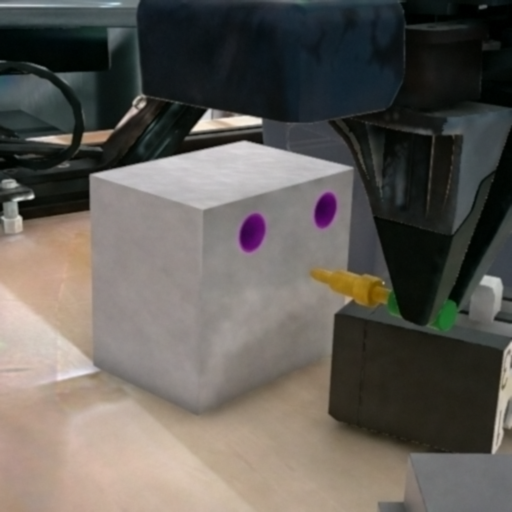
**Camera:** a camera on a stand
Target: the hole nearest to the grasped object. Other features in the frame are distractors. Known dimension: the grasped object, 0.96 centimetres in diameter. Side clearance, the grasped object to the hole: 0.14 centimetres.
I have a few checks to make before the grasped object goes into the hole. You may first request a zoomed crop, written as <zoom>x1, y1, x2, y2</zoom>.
<zoom>220, 140, 430, 350</zoom>
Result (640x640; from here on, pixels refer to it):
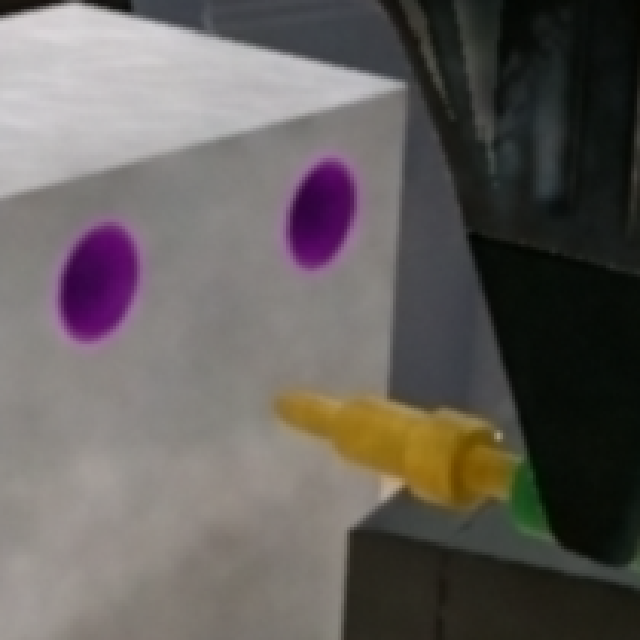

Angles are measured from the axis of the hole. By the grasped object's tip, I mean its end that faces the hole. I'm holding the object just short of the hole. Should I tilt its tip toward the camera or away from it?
Toward the camera.

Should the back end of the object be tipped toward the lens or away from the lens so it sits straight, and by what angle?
Away from the lens, 5°

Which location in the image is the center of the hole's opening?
(98, 283)

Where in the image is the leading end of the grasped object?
(279, 404)

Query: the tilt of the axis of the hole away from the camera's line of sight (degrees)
51°

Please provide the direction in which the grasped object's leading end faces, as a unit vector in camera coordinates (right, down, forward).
[-0.69, -0.22, 0.69]

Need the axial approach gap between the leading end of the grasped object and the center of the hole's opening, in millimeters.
28.6 mm

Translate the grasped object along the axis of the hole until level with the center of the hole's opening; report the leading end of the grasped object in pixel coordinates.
(87, 341)
